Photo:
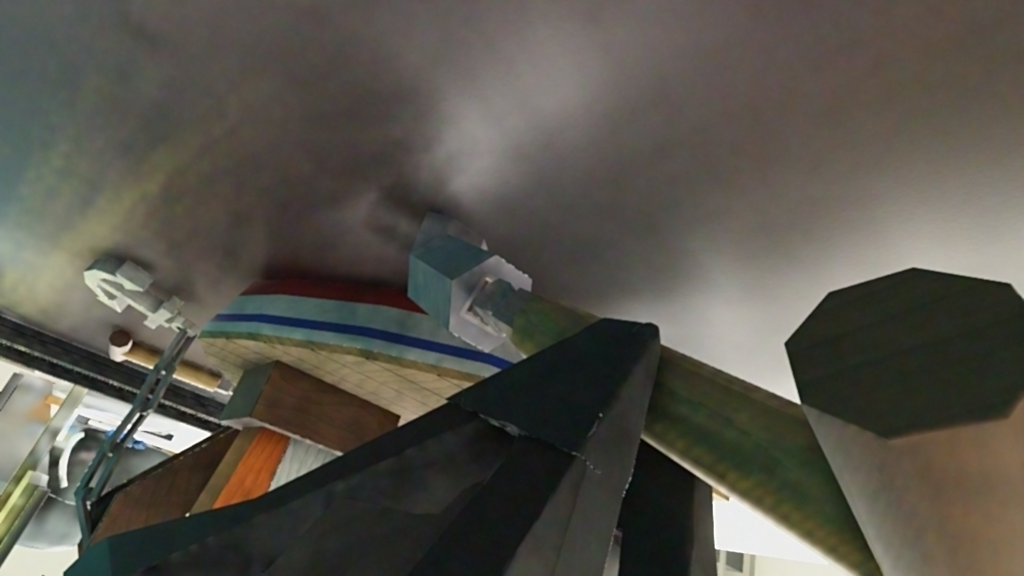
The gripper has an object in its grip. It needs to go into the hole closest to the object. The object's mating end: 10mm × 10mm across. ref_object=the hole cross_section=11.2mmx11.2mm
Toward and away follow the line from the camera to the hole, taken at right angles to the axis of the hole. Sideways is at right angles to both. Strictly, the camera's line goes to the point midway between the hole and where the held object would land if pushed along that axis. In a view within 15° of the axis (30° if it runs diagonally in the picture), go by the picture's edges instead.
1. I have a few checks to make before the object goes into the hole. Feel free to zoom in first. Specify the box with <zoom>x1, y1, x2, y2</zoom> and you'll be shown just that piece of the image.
<zoom>420, 230, 560, 370</zoom>
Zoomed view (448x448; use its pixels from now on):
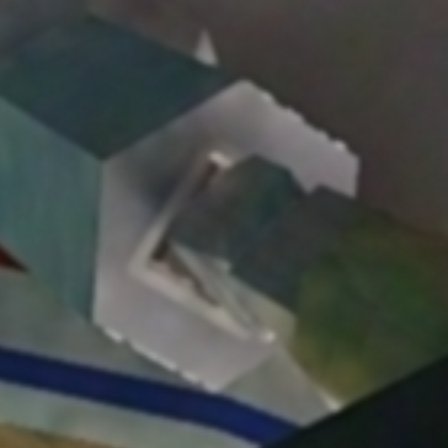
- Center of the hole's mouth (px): [229, 238]
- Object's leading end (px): [224, 226]
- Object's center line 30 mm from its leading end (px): [412, 330]
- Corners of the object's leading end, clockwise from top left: [157, 225], [232, 155], [288, 228], [215, 297]
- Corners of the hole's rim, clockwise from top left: [213, 150], [312, 212], [244, 324], [142, 265]
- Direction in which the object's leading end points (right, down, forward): [-0.46, -0.21, 0.86]
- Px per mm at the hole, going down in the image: 11.9
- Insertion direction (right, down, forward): [-0.44, -0.23, 0.87]
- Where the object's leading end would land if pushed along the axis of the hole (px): [210, 218]
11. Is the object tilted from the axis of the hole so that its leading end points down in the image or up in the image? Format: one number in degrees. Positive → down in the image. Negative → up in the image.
+1
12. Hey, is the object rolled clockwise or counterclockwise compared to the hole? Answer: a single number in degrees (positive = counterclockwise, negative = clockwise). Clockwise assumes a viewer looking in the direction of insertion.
-18
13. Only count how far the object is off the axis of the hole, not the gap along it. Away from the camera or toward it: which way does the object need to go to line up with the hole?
away
